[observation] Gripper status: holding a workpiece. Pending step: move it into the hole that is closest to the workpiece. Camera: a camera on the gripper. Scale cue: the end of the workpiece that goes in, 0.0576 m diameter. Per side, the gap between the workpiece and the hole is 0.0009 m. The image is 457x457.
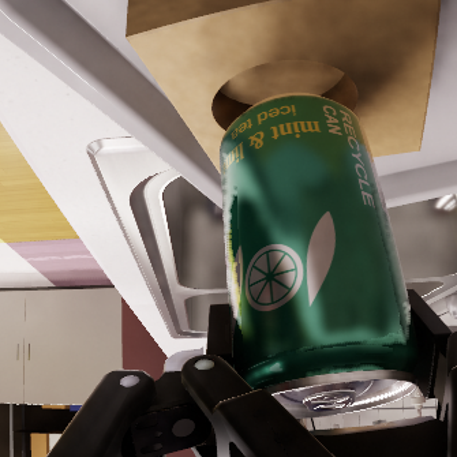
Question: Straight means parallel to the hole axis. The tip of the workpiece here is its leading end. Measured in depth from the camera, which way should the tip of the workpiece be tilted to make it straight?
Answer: Toward the camera
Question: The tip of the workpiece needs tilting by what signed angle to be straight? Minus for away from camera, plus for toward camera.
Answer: +11°
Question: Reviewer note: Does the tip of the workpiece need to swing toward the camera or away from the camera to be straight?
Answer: The tip needs to swing 11° toward the camera.
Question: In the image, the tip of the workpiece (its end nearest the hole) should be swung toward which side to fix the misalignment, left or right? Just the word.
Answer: right
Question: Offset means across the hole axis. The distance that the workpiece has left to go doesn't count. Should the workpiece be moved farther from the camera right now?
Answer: No
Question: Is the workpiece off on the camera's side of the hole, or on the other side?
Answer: the other side
